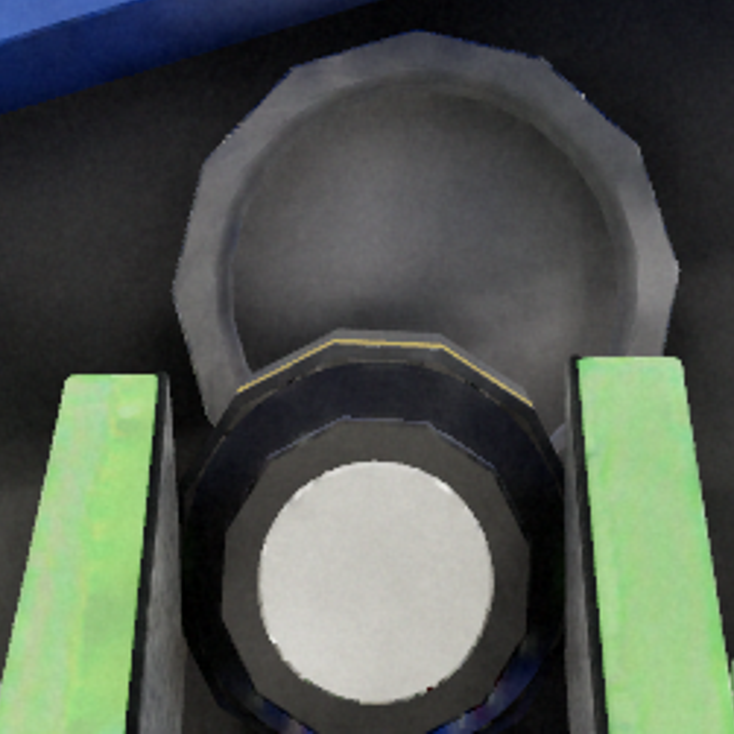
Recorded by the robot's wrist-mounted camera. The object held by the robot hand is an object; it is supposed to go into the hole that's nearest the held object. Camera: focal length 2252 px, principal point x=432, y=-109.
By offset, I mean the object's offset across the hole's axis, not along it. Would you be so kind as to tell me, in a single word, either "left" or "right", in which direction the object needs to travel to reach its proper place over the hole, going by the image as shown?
right
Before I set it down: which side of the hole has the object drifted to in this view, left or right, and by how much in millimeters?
Left, 3.5 millimeters
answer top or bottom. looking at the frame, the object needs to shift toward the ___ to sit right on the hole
top
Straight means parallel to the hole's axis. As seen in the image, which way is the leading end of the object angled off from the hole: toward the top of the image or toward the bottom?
top
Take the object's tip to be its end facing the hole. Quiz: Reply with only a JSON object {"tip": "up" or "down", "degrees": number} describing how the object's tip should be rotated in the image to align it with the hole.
{"tip": "down", "degrees": 6}
